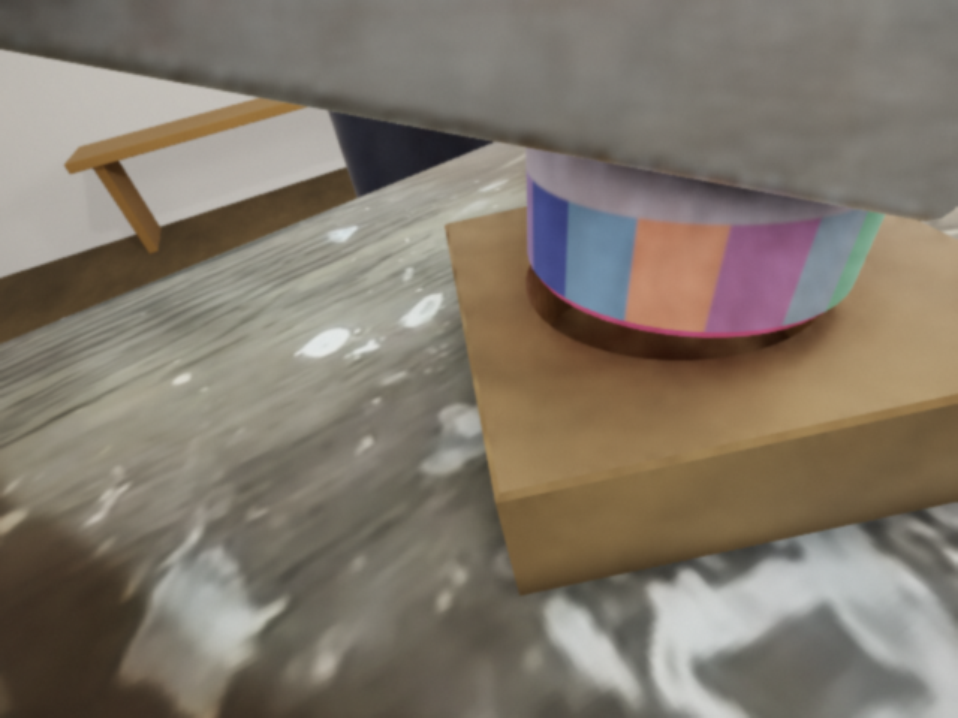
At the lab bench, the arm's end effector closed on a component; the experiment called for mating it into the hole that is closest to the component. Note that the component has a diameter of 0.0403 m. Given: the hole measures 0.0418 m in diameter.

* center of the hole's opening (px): (665, 268)
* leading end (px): (675, 259)
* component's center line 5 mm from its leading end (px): (681, 224)
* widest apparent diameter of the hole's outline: 308 px
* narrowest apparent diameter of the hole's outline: 152 px
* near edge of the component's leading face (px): (670, 342)
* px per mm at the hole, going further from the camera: 3.5
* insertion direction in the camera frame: [0.17, 0.76, 0.63]
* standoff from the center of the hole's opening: 3.8 mm
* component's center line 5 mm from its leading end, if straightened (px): (678, 225)
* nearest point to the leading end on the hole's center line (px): (667, 245)
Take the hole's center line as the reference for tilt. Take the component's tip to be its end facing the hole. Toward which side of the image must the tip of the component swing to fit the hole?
Right
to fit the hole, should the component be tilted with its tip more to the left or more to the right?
right
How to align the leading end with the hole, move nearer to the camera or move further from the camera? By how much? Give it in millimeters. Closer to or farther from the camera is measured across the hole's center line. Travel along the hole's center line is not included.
further, 3.9 mm
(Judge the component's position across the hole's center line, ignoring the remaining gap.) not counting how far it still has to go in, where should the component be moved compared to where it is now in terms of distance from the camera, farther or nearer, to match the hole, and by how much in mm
farther, 3.9 mm
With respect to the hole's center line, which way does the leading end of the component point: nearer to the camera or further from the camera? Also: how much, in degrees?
nearer, 3 degrees
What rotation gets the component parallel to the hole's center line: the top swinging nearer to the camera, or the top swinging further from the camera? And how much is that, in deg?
nearer, 3 degrees
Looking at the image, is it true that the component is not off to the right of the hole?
No
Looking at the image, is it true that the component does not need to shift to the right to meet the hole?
Yes
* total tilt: 6 degrees
